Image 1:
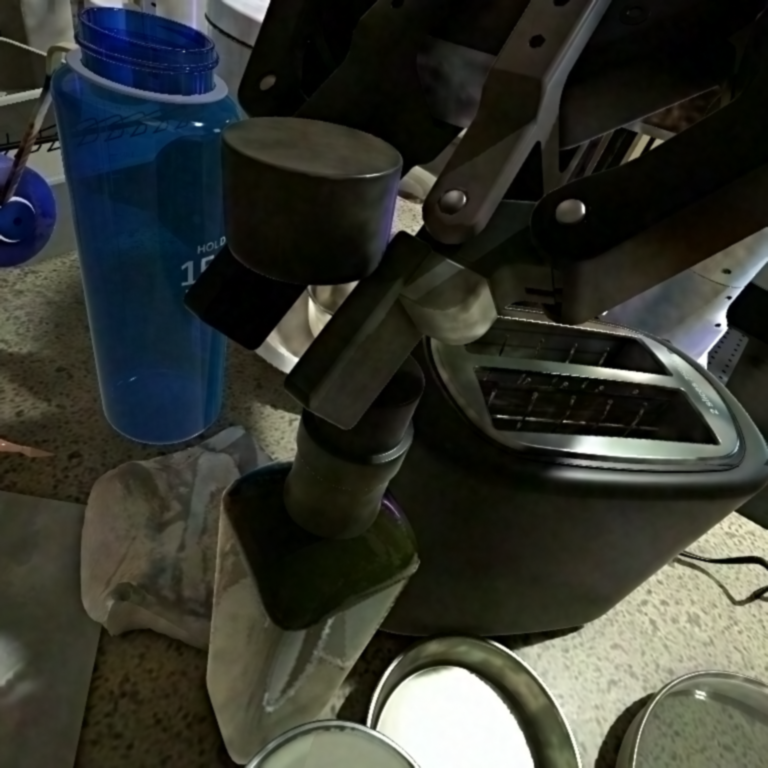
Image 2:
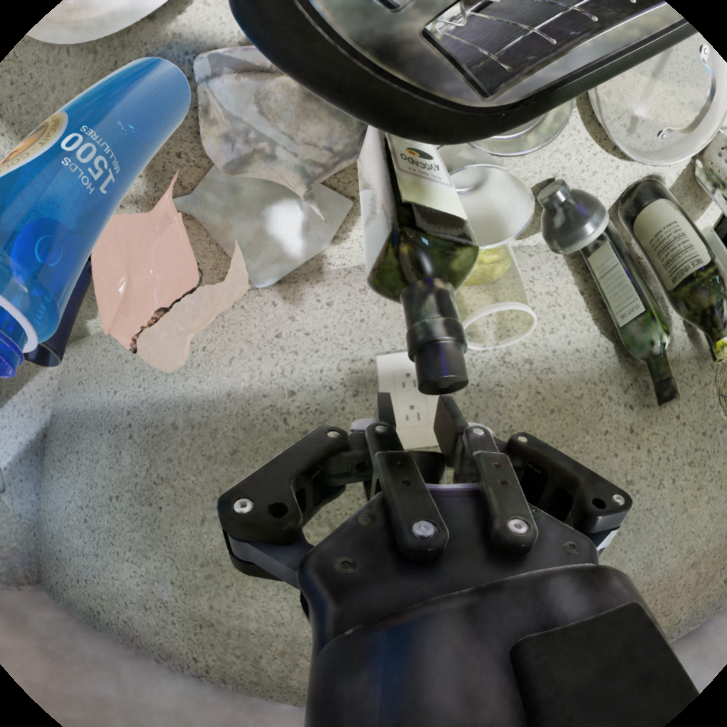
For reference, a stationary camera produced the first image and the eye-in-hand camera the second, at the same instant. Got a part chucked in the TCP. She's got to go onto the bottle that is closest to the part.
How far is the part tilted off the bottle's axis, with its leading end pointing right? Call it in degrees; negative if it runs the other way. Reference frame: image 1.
+6
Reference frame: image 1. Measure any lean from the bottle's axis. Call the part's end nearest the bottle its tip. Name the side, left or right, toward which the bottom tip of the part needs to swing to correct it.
left
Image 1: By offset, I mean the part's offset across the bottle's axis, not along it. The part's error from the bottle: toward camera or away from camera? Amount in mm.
Toward camera, 4 mm.
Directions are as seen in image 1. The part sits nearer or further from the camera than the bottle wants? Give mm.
Nearer, 4 mm.
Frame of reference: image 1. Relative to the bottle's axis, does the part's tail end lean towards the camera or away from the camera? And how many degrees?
Away, 3 deg
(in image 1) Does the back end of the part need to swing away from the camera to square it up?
No
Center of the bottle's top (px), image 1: [376, 369]
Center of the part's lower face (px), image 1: [307, 247]
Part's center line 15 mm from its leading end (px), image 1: [313, 167]
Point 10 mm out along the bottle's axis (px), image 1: [387, 337]
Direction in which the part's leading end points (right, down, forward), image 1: [-0.16, 0.75, 0.64]
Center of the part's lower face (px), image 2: [415, 454]
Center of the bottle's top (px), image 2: [443, 386]
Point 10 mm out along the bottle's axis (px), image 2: [446, 406]
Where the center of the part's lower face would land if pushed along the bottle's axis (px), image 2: [409, 399]
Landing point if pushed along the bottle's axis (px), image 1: [287, 357]
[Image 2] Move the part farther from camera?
No
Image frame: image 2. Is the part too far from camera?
Yes
